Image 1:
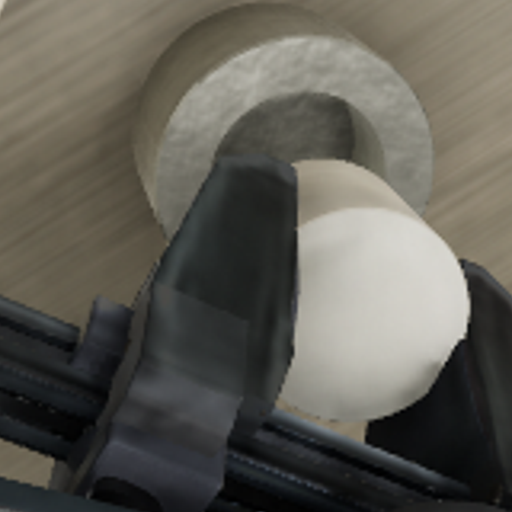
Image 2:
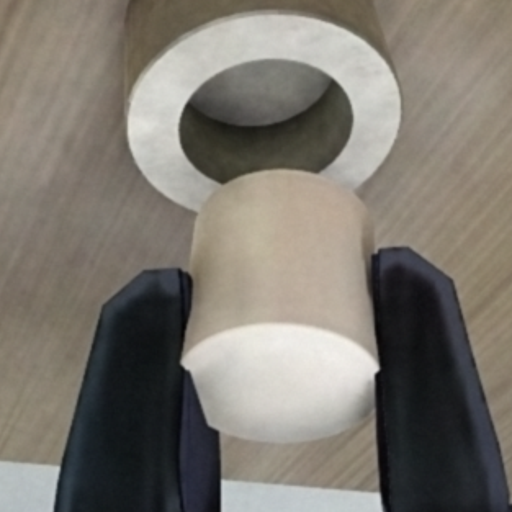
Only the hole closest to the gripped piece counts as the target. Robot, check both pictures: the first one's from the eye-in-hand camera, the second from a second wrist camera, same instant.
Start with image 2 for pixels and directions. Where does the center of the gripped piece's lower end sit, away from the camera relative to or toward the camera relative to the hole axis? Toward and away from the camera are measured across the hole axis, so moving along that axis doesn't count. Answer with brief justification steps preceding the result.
Image 2: leading end at [284, 234], hole at [266, 129]
Image 1: leading end at [318, 252], hole at [298, 180]
Let g be the gap along the axis, d the offset away from image 2's camera, and s the offset to the right in image 2
s ≈ 0.1 mm
In image 2 it looks 17.2 mm out along the axis: 0.68 g + 0.74 d = 17.2
In image 1 it looks -4.3 mm across the axis (right is positive): -0.9 d + 0.44 s = -4.3
Solving: g = 20.0 mm, d = 4.8 mm
Final answer: away
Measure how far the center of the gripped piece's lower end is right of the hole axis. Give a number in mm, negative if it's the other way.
0.1
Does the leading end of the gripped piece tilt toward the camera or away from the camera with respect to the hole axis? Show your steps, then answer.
If it were straight, the gripped piece would be seen about 49° from end-on
It's seen about 47° from end-on
Its tail end leans 49 - 47 = 2° toward the camera, so its leading end points away from the camera
Final answer: away
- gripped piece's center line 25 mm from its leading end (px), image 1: [351, 306]
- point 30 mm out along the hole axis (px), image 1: [351, 249]
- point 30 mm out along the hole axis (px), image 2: [288, 261]
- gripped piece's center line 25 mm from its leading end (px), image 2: [280, 361]
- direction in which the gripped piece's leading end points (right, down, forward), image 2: [0.00, -0.70, 0.71]
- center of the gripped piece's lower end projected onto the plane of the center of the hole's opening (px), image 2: [270, 148]
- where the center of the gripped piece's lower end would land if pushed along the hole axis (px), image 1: [285, 205]
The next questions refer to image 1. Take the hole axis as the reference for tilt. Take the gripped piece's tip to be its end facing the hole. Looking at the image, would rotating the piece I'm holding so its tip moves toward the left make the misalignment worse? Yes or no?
No
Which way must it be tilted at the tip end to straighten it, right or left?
left
